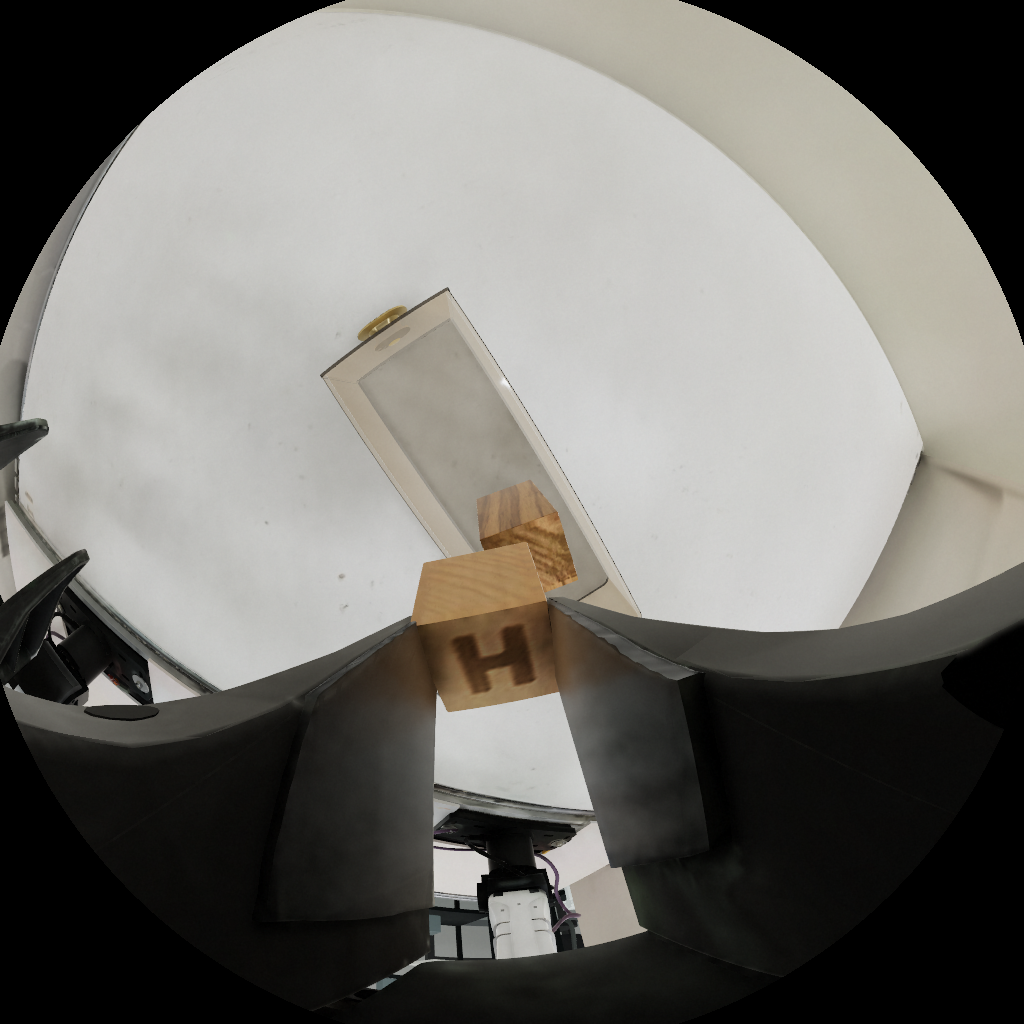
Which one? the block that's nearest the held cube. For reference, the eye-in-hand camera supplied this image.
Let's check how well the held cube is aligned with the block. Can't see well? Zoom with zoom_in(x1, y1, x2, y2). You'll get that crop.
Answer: zoom_in(300, 410, 610, 720)
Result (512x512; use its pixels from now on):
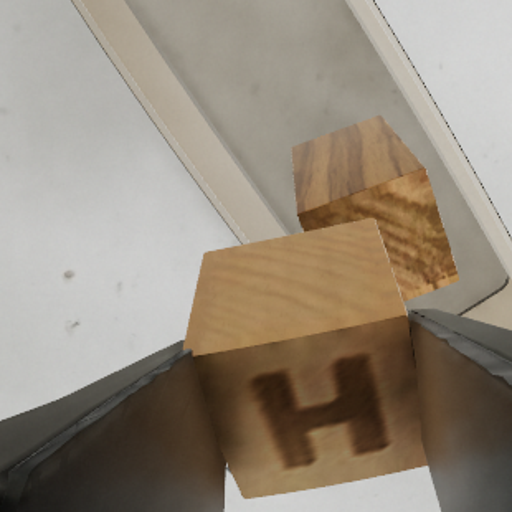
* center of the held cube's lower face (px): [306, 306]
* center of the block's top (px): [382, 249]
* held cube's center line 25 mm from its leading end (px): [314, 399]
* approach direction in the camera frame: [-0.11, -0.28, 0.95]
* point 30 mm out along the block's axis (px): [409, 318]
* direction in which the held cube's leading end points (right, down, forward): [-0.11, -0.34, 0.93]
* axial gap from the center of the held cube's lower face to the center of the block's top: 25.5 mm
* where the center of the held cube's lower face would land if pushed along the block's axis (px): [300, 249]

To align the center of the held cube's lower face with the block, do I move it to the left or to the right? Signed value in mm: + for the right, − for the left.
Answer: 17.1

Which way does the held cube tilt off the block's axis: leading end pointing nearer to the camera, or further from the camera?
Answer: nearer

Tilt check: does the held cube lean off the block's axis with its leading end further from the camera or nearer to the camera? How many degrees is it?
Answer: nearer, 4 degrees

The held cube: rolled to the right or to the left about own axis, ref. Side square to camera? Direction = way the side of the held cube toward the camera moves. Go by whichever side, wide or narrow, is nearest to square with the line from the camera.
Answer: left

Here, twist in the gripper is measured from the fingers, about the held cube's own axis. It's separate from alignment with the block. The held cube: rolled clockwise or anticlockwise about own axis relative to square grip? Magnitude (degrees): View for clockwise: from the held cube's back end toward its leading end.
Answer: anticlockwise, 6 degrees

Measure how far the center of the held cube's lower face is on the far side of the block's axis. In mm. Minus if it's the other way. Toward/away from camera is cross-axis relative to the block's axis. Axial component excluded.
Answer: -4.9

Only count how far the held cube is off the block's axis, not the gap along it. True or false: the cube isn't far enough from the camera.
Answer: True

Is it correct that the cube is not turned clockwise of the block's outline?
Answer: No

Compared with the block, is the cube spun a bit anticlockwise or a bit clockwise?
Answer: clockwise
